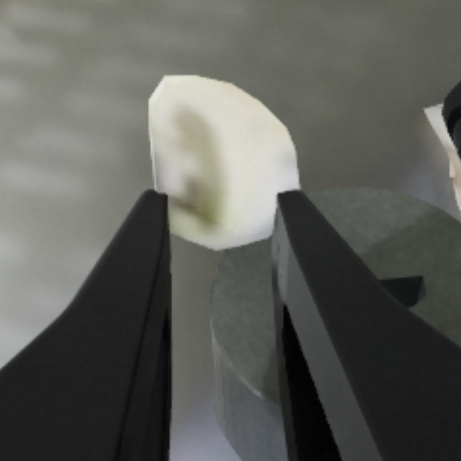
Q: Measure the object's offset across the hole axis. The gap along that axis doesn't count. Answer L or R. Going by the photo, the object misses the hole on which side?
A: L
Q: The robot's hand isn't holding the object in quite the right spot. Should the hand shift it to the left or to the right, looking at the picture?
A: It should shift it to the right.
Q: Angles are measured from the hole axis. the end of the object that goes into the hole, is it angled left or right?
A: right
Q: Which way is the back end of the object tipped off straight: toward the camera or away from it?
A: The back end is tipped toward the camera.
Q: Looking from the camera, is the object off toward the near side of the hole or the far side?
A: Near side
